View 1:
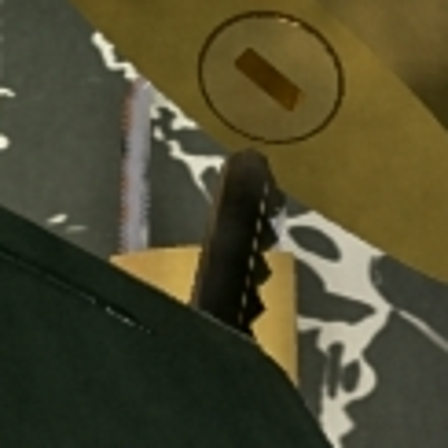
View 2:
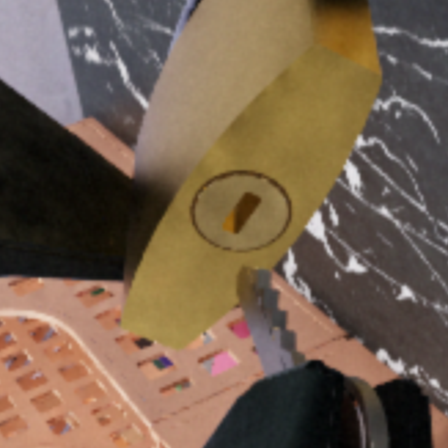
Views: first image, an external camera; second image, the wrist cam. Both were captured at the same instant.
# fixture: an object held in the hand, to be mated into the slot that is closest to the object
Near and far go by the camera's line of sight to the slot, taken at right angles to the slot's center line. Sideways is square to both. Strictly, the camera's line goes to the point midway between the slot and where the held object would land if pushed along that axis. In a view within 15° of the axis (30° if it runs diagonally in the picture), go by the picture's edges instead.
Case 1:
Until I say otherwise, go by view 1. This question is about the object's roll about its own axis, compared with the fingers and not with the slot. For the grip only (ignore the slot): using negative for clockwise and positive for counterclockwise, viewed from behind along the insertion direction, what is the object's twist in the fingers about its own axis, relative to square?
12°

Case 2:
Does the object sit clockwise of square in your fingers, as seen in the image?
No

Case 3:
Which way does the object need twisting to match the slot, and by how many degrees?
Clockwise, 10°

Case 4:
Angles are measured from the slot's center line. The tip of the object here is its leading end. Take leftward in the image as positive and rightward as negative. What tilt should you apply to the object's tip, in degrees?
-5°

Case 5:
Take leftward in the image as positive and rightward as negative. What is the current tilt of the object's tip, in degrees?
5°

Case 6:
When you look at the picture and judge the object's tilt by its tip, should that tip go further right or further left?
The tip should go further right.

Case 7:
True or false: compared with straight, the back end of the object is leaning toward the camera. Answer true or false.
false
